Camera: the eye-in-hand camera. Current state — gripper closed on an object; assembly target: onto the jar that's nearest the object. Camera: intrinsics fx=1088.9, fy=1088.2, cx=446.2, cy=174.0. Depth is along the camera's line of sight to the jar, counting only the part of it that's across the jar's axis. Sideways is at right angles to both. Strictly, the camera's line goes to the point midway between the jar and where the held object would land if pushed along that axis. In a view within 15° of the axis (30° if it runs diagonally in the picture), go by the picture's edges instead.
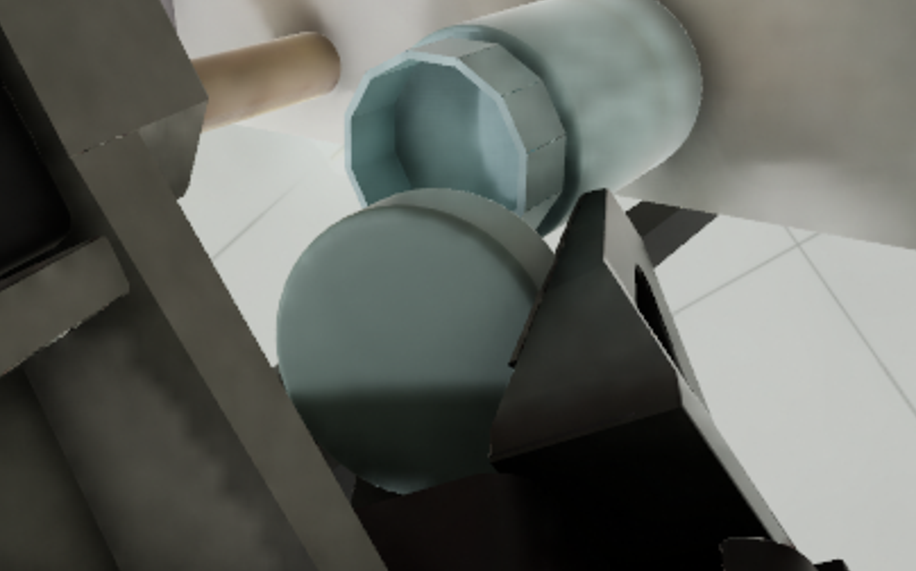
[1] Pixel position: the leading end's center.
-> (446, 323)

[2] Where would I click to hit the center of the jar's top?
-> (429, 161)

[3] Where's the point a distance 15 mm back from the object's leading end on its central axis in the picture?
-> (410, 354)

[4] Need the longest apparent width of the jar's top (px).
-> 222 px

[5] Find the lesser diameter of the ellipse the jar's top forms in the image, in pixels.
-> 174 px

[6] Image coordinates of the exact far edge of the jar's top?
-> (359, 205)

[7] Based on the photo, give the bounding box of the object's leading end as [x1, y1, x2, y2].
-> [321, 186, 583, 455]

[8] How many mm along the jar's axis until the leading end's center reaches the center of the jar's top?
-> 13.5 mm

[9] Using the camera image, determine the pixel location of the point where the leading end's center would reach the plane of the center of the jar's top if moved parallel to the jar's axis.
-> (493, 292)

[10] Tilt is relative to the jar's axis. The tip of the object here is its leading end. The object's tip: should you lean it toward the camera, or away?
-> toward

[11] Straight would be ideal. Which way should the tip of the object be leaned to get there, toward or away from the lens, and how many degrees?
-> Toward the lens, 15.7°

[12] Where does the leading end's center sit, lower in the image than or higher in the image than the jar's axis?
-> lower

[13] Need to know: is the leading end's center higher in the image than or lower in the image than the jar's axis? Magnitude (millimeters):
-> lower, 23.2 mm
